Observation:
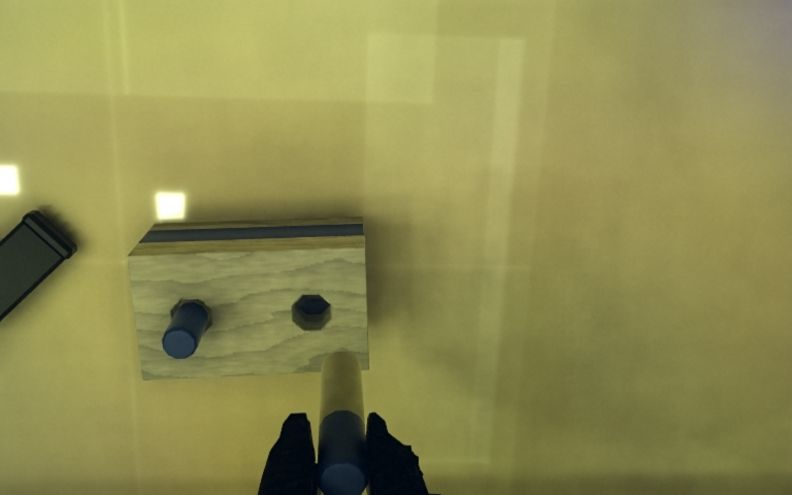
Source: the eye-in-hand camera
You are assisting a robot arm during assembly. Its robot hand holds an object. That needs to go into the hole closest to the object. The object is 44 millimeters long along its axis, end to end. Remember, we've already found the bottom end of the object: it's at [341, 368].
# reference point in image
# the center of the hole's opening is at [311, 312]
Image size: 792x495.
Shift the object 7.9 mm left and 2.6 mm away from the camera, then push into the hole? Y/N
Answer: Yes. It's already straight, so go ahead.
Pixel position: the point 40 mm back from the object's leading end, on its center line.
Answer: [342, 469]
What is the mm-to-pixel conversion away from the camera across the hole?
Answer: 3.4
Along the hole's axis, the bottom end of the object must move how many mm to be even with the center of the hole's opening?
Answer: 37.9 mm
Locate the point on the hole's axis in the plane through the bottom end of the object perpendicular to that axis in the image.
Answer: [305, 377]
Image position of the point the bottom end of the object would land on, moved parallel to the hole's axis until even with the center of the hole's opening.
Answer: [341, 305]
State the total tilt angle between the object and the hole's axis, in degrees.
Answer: 0.9°
